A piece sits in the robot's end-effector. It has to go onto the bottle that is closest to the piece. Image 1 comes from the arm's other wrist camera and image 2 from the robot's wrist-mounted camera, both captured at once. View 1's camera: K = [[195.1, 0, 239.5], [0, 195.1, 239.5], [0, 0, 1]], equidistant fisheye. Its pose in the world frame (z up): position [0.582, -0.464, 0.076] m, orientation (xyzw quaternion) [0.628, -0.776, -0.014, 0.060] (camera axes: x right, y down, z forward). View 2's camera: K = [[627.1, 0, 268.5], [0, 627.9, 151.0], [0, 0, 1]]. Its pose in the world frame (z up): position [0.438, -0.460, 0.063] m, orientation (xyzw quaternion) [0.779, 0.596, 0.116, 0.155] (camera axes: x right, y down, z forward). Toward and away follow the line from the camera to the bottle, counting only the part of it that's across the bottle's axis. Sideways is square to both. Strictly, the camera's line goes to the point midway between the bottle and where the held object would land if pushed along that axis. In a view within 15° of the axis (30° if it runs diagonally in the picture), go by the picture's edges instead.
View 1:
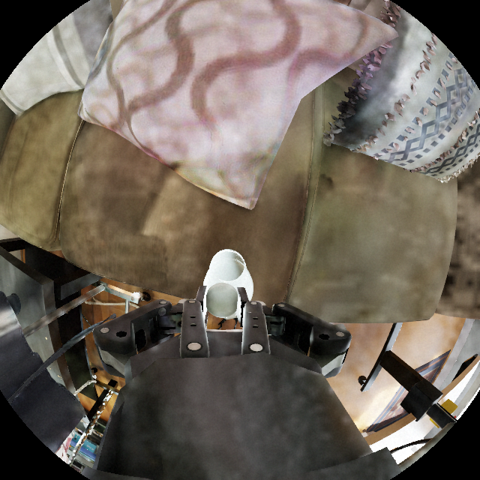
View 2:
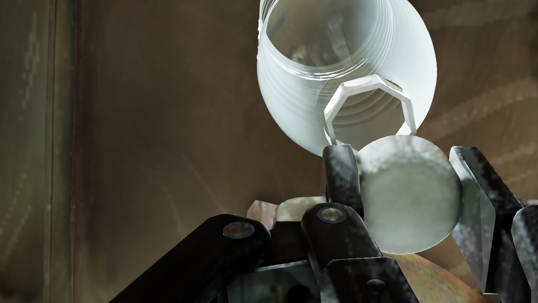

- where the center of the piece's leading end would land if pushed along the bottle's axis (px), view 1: [222, 295]
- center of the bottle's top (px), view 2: [371, 126]
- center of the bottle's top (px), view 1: [229, 308]
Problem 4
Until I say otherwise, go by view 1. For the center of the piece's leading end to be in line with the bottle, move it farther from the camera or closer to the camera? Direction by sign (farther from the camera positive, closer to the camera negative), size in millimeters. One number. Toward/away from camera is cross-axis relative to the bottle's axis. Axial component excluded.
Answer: 14.3
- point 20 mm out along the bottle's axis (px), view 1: [229, 318]
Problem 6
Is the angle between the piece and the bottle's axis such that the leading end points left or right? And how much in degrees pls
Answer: left, 1 degree
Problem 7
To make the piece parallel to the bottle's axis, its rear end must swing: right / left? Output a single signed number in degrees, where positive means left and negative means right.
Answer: 1
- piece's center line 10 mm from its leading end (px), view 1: [222, 302]
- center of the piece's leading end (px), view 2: [397, 185]
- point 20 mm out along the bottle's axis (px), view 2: [383, 155]
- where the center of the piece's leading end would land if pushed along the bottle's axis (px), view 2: [392, 174]
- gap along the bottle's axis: 7.1 mm
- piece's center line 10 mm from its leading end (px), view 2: [404, 203]
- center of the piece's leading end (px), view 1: [222, 297]
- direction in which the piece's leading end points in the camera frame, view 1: [-0.09, -0.07, 0.99]
